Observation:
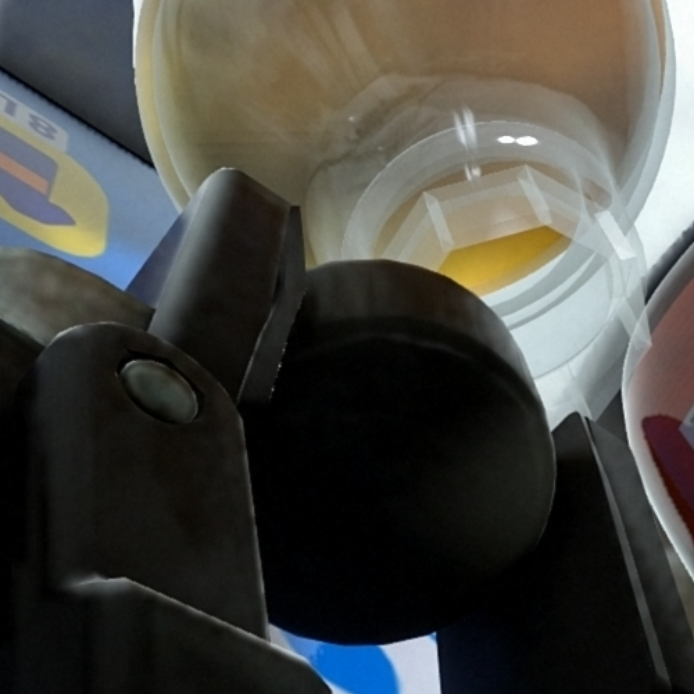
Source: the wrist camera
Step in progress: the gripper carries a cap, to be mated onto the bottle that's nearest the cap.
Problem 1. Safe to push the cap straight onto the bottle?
Not yet. Tilt the cap's tail end 7° further from the camera, pivoting on its leading end. Move the cap 1.5 cm to the right and 0.1 cm nearer to the camera. Then slide it straight on.
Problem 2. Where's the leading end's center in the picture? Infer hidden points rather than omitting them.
(362, 422)
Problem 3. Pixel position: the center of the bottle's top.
(521, 337)
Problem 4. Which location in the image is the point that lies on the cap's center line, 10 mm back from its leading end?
(372, 476)
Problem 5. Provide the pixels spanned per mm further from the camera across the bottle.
9.7
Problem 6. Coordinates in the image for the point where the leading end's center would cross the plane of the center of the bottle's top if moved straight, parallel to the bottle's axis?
(357, 399)
